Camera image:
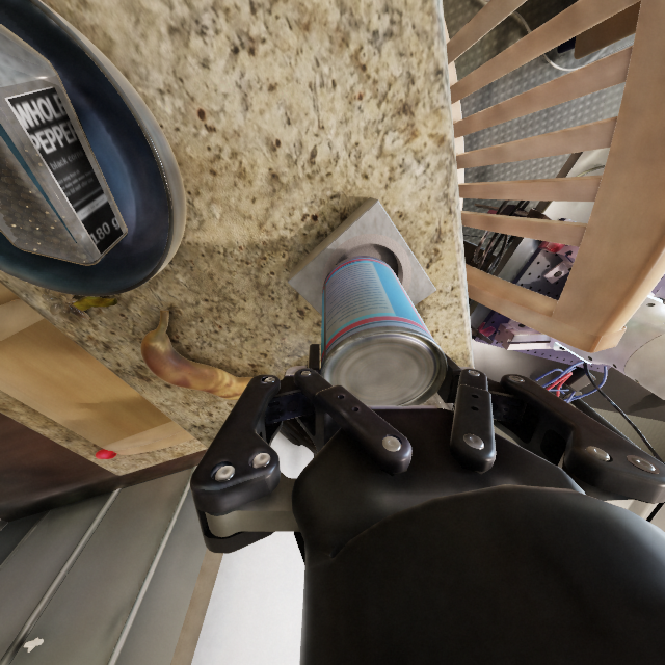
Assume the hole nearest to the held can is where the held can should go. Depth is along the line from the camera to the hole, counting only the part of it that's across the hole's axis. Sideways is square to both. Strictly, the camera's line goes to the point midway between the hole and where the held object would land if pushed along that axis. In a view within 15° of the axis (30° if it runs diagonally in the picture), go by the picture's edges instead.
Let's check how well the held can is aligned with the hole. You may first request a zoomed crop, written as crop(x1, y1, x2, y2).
crop(240, 220, 470, 450)
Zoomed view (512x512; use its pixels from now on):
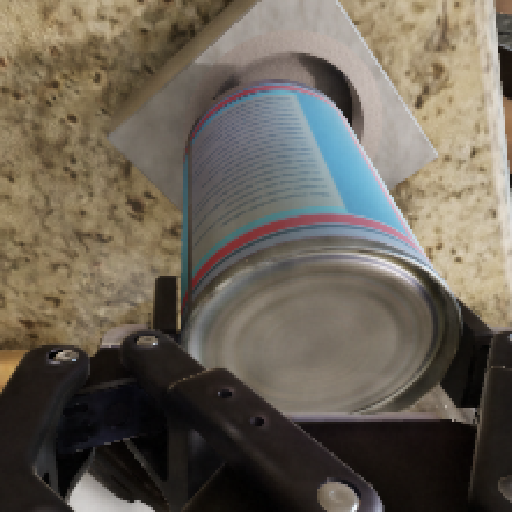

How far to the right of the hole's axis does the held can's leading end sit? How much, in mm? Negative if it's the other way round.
-11

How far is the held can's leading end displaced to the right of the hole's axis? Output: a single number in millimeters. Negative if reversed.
-11

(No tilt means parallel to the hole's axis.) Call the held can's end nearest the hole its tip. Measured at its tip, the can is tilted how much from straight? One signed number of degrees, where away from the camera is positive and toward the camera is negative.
-3°

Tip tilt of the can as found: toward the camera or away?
As found, the tip is tilted 3° toward the camera.
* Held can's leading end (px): (266, 159)
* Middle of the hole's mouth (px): (283, 136)
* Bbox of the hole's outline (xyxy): [202, 52, 363, 207]
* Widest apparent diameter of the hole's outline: 166 px
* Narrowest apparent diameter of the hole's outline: 149 px
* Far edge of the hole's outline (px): (309, 200)
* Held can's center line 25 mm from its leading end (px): (274, 188)
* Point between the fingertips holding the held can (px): (290, 294)
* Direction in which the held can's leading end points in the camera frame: [-0.03, -0.60, 0.80]
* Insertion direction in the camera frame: [-0.05, -0.54, 0.84]

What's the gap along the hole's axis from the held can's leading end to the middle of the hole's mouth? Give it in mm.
Hard to tell from this far: probably 3 to 29 mm. A closer look would settle it.
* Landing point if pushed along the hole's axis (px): (261, 144)
